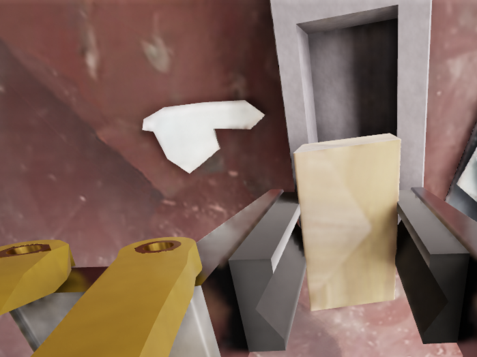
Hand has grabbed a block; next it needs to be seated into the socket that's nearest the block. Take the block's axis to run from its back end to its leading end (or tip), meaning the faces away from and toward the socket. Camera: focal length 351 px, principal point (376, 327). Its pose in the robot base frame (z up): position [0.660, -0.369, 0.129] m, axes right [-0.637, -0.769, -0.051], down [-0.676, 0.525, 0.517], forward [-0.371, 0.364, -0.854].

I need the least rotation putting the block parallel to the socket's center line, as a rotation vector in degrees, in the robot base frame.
[-5, 5, 0]

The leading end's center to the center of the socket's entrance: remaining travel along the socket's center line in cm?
Hard to tell from nearly end-on: probably 0.00 to 1.20 cm. A look from the side would help.
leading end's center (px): (348, 212)

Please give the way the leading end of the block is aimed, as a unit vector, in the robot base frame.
[0.09, 0.09, -0.99]

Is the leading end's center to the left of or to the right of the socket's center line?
left

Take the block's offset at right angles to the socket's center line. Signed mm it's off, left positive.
1.7 mm

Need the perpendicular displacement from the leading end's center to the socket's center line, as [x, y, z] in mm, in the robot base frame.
[23.9, -22.1, 0.0]

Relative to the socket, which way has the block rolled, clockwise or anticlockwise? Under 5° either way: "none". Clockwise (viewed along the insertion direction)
none
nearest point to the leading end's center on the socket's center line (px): (350, 113)
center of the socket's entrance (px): (351, 113)
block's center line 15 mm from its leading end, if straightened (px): (343, 223)

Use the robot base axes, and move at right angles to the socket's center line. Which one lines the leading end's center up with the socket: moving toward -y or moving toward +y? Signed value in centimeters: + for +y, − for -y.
-2.21
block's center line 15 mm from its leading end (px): (349, 223)

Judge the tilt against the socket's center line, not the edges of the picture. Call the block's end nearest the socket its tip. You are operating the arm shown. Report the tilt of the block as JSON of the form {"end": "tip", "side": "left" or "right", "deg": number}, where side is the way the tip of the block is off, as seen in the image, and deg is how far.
{"end": "tip", "side": "left", "deg": 8}

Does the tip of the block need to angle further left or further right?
Further right

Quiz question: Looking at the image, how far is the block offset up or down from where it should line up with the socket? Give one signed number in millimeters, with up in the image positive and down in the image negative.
-32.5 mm

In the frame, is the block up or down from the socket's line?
It's down from the line in the frame.
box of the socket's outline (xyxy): [297, 4, 398, 198]
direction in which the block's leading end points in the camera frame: [-0.08, -0.53, 0.85]
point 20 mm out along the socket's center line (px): (343, 113)
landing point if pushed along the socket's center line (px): (349, 211)
